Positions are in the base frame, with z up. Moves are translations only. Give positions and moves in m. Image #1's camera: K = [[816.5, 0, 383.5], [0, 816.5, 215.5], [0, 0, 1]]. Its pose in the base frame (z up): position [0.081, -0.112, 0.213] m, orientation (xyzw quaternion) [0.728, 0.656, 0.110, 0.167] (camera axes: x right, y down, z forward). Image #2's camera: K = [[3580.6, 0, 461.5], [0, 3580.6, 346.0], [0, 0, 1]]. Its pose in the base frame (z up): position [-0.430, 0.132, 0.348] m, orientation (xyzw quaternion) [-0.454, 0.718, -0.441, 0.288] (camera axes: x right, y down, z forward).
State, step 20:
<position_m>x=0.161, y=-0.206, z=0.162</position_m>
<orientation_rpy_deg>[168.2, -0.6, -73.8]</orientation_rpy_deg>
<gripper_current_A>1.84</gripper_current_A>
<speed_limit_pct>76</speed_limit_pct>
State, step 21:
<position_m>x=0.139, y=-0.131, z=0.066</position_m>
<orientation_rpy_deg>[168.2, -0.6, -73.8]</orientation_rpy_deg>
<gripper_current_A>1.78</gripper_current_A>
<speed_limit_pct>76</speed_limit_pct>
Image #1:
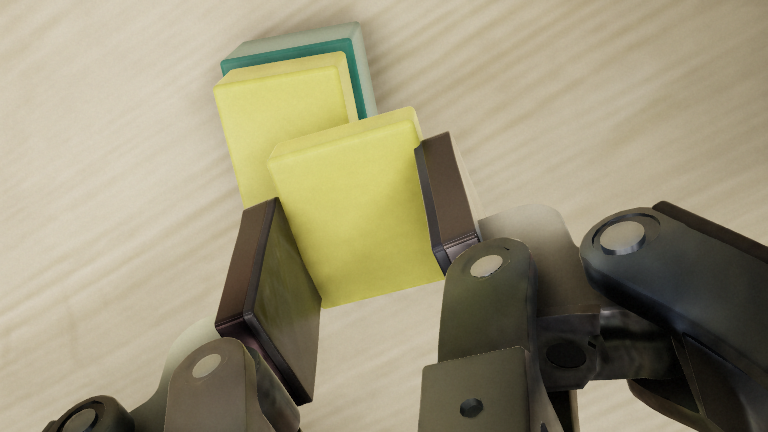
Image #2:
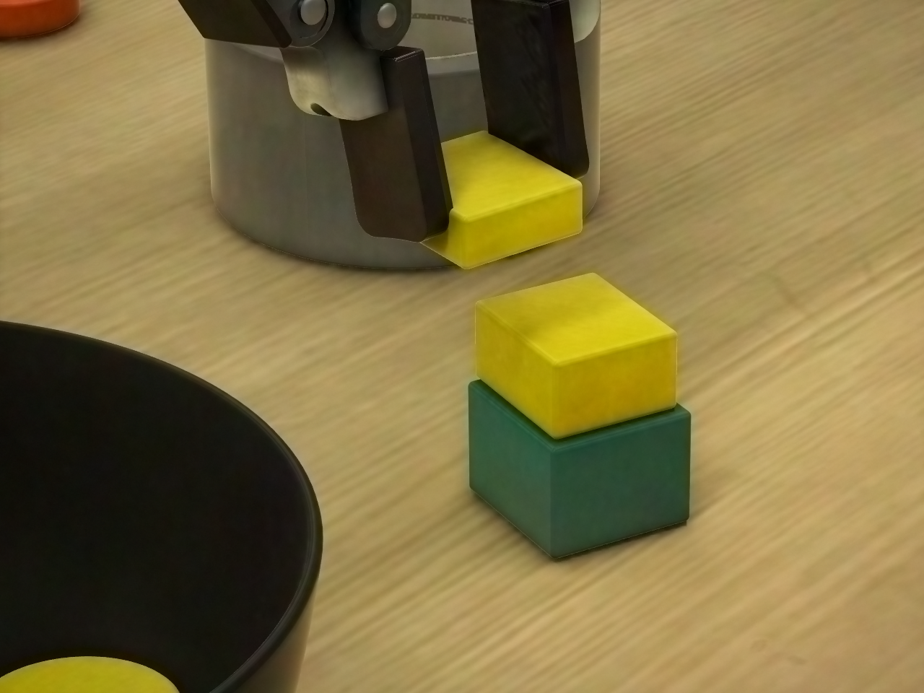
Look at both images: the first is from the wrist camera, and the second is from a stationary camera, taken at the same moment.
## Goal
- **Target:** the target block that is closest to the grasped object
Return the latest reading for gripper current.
1.78 A
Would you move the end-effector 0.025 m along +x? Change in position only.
x=0.025, y=0.000, z=0.000
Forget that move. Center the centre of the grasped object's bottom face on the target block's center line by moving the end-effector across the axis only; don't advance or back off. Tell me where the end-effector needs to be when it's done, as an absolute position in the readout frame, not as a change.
x=0.133, y=-0.149, z=0.066
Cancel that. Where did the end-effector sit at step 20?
x=0.161, y=-0.206, z=0.162
